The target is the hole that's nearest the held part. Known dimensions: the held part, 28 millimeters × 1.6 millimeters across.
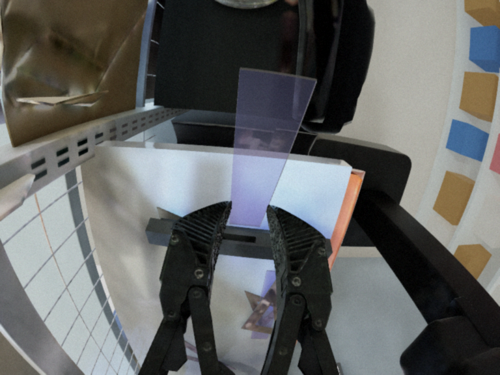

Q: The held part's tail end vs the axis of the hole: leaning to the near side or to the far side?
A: near side

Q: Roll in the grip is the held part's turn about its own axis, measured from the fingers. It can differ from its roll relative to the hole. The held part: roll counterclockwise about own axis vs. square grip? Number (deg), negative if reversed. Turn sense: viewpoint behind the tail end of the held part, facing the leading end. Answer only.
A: 0

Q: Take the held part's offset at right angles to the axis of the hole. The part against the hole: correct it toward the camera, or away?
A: toward the camera
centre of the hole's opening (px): (237, 237)
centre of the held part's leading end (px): (244, 224)
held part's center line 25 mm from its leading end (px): (246, 215)
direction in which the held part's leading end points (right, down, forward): [-0.10, 0.47, 0.88]
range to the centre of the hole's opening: 21.9 cm
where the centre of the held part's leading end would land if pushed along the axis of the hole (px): (243, 228)
